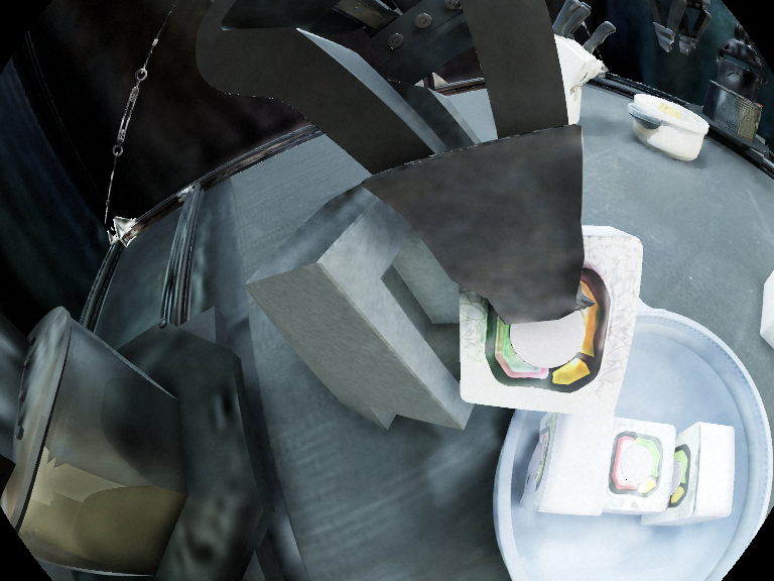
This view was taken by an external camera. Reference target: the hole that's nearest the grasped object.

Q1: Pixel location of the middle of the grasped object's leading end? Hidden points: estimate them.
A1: (471, 310)
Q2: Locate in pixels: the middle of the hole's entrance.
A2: (447, 305)
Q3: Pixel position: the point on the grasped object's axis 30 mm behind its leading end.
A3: (593, 316)
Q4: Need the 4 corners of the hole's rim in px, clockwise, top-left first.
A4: (427, 212), (488, 321), (462, 389), (379, 279)
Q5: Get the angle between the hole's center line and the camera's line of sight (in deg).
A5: 56°
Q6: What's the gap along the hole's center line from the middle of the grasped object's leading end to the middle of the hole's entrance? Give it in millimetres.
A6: 6.4 mm
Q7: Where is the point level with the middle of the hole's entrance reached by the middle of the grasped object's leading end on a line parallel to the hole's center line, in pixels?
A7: (449, 311)
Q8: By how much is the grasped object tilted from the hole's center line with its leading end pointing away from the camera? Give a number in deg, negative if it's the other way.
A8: -17
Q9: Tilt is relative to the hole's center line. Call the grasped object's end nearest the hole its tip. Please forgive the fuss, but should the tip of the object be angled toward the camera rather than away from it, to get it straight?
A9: No
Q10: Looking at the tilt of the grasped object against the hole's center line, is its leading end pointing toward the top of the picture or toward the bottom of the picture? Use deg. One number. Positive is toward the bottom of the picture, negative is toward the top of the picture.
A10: -6
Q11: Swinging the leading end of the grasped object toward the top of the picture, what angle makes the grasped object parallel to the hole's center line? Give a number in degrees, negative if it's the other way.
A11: -6
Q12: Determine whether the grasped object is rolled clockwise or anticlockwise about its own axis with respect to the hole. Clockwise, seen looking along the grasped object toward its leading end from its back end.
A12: Clockwise
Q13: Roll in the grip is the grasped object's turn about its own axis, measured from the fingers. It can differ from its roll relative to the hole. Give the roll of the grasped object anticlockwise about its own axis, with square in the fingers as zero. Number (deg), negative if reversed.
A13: -6
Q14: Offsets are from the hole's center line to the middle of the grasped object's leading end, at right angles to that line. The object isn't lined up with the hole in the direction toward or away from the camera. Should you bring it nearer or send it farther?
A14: Nearer
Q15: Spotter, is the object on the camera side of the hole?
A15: No
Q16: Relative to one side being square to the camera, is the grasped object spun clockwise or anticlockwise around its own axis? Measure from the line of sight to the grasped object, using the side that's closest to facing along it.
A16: Anticlockwise
